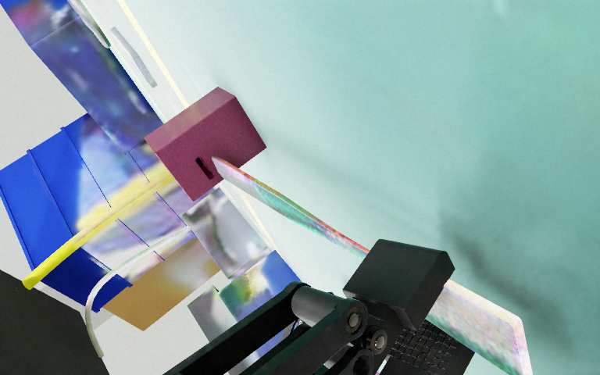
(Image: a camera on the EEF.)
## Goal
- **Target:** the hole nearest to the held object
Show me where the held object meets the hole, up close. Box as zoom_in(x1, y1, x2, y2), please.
zoom_in(170, 120, 270, 220)
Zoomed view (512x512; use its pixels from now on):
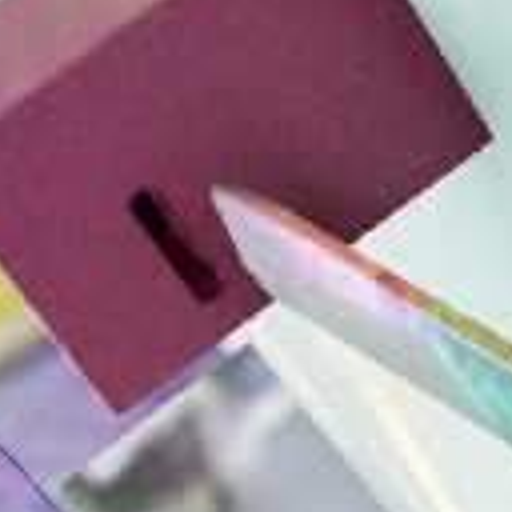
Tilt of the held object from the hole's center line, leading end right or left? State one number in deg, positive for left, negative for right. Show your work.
Leading end at (235, 226)
50 mm back along its center line: (439, 349)
If it were straight, that would be at (417, 403)
The difference has a component of 25.6 px right
At about 11.4 px/mm, that's 25.6 / 11.4 = 2.2 mm
Its rear end leans asin(2.2 / 50) = 3° that way, so its leading end points left
=> 3
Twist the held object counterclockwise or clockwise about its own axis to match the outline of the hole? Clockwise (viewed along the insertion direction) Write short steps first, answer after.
Across its leading end, its midline runs from (227, 230) to (243, 221)
Matched to the hole, that would run from (228, 232) to (243, 220)
So it's rolled about 10° clockwise
=> Counterclockwise
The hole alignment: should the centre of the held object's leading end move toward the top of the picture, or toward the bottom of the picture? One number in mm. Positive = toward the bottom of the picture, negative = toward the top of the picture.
2.1
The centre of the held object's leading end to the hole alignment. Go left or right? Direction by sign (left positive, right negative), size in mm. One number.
5.2
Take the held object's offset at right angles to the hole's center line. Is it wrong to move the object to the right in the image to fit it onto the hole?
Yes
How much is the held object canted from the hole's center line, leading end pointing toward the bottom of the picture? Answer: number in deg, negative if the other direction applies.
5
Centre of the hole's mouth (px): (178, 245)
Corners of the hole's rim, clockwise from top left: (124, 201), (154, 180), (230, 287), (202, 308)
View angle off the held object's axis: 23°
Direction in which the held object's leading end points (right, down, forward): [-0.48, -0.24, 0.84]
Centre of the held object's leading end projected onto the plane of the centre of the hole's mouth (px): (227, 218)
